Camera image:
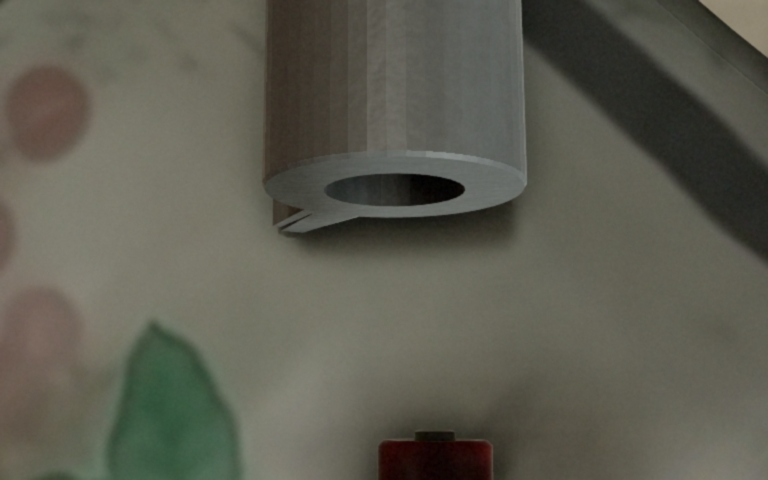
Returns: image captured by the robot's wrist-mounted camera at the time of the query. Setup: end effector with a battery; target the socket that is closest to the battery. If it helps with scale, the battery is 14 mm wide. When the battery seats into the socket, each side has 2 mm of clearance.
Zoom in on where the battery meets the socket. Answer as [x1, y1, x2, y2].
[270, 10, 740, 480]
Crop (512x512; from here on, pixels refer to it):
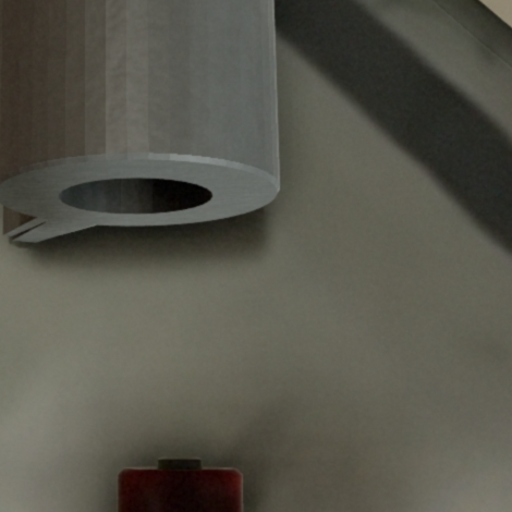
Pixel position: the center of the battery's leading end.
(179, 457)
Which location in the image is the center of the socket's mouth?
(135, 197)
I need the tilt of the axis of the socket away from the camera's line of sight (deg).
77°
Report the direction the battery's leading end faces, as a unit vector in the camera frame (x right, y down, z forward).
[0.00, -0.98, 0.18]
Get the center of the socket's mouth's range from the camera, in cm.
11.8 cm
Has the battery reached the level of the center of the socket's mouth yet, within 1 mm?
no
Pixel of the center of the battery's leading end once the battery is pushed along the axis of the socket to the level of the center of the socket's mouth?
(176, 199)
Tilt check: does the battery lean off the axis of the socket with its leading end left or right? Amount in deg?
0°
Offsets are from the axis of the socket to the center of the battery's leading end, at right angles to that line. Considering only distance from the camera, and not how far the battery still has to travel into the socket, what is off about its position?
It is too far from the camera
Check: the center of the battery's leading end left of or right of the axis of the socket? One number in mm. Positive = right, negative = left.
5
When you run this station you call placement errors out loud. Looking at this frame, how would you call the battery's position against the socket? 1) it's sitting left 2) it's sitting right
2
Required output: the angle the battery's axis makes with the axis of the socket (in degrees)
0°
